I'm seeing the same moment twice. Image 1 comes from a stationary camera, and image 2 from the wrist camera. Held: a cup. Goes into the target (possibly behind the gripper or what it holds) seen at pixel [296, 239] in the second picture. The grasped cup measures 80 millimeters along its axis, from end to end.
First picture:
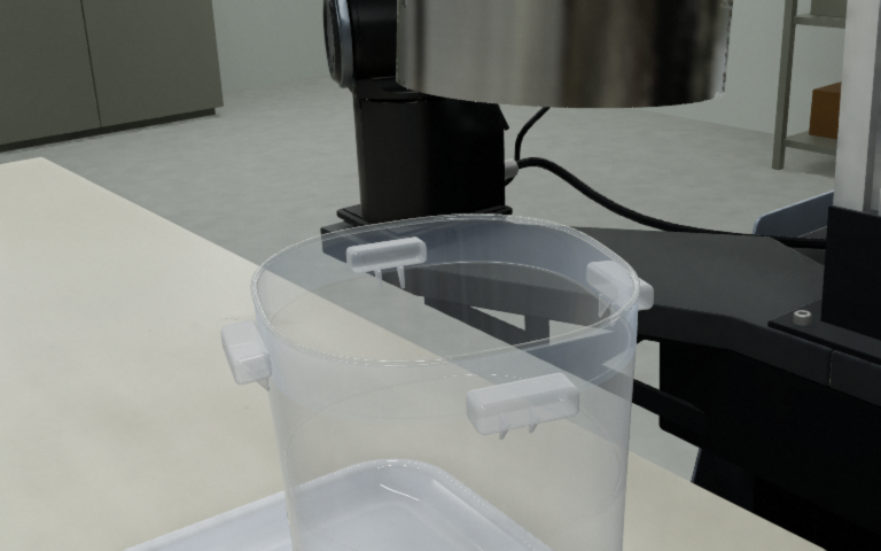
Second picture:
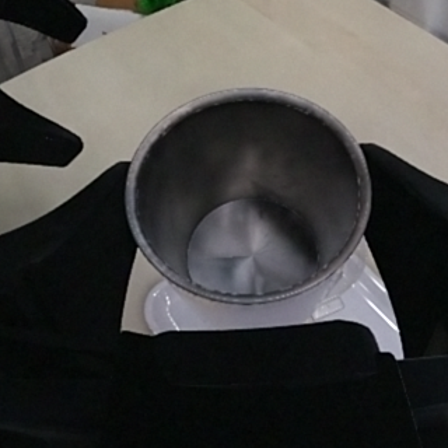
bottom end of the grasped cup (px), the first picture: (557, 82)
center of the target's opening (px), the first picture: (444, 276)
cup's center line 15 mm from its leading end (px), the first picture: (561, 10)
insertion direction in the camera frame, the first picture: [0.04, 0.93, 0.36]
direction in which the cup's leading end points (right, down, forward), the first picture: [-0.02, 0.95, 0.31]
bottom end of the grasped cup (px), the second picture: (253, 264)
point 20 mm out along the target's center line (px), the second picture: (301, 224)
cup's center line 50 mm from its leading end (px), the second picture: (250, 221)
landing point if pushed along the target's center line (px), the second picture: (251, 285)
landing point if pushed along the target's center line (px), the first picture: (557, 231)
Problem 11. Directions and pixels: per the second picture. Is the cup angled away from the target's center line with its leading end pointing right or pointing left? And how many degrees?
right, 2 deg
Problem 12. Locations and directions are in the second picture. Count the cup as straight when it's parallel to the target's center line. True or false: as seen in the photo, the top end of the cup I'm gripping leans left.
True
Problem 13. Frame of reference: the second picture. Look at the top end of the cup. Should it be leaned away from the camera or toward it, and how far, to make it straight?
Away from the camera, 3 degrees
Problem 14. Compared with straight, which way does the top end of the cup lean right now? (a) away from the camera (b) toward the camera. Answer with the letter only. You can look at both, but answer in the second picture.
b
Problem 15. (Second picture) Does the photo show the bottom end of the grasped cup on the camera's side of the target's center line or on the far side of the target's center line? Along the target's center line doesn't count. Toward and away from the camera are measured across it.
camera's side
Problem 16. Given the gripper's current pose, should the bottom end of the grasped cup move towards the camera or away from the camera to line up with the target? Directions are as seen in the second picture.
away
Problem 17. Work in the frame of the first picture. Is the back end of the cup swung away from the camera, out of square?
Yes
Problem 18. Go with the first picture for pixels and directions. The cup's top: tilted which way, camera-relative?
Away from the camera.
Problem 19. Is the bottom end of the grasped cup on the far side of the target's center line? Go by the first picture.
yes
